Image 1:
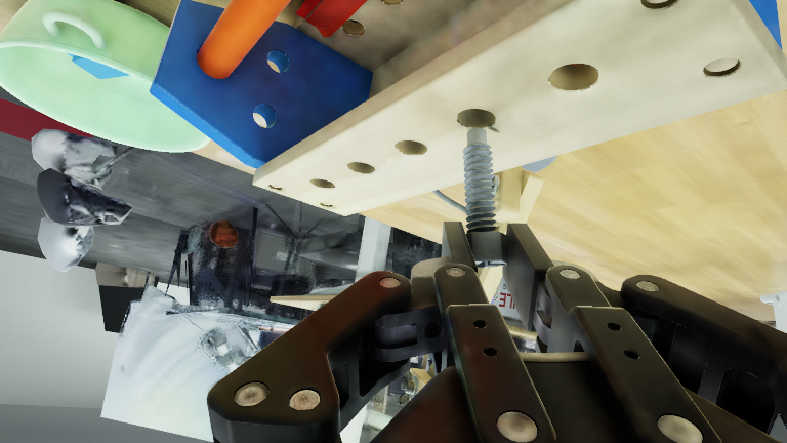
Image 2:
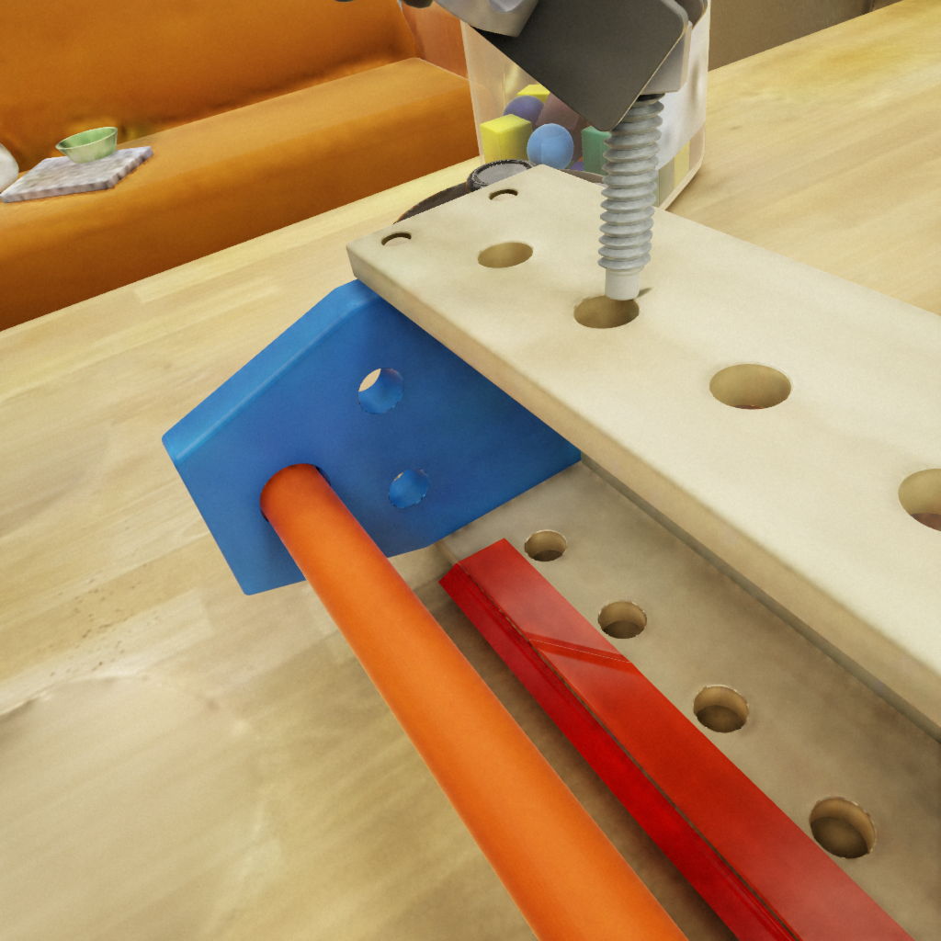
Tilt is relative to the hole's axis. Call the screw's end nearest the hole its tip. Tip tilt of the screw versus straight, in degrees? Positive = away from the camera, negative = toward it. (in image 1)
-5°
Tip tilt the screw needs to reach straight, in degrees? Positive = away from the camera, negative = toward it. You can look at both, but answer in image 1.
+5°
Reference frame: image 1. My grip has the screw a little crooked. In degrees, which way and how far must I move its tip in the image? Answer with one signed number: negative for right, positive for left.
-8°
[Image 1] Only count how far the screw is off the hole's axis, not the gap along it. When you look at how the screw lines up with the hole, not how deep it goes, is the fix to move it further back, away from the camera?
No
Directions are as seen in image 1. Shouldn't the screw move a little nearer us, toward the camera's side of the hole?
Yes
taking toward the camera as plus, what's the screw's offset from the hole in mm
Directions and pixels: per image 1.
-3 mm
